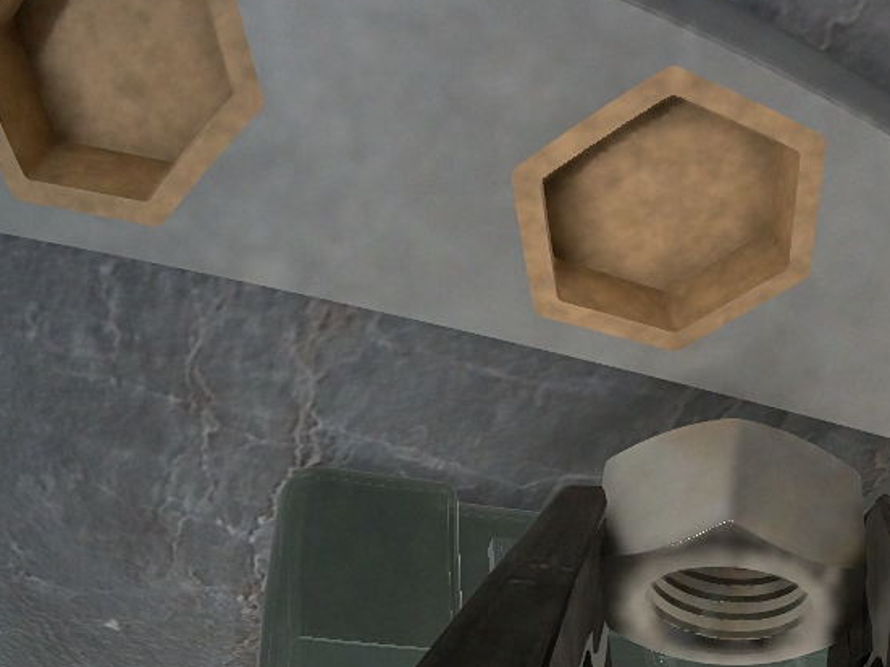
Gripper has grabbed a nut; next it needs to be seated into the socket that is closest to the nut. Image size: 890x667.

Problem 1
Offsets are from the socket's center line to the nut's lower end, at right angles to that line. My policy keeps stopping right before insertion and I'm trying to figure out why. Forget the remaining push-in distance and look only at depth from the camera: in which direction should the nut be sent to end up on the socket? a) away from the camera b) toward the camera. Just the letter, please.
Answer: b
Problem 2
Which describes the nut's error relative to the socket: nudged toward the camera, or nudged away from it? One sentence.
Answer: It's nudged away from the camera.
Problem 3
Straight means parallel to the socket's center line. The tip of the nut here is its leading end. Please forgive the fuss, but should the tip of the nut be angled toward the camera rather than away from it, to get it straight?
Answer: Yes
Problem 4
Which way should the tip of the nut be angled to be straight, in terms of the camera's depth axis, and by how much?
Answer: Toward the camera, 4°
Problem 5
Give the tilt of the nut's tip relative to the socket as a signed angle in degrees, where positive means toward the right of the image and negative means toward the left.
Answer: +16°
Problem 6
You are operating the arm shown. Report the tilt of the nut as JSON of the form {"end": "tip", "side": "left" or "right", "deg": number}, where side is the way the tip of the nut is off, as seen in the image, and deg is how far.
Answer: {"end": "tip", "side": "right", "deg": 16}
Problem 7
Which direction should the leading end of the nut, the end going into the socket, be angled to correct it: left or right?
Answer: left
